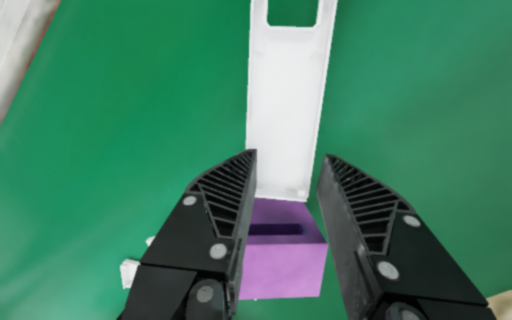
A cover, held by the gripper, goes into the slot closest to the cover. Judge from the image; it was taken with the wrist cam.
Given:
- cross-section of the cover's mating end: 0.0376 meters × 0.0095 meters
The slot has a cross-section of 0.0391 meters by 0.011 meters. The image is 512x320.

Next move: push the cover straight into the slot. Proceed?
Not yet. Roll the cover 10° counterclockwise, as seen from its back end. Then slide it straight in.
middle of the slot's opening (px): (272, 229)
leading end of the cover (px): (275, 195)
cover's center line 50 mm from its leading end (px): (283, 108)
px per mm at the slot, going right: 1.6
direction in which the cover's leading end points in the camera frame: [-0.05, 0.95, 0.31]
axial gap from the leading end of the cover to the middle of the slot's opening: 23.7 mm
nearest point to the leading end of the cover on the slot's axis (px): (275, 195)
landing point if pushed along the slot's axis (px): (272, 229)
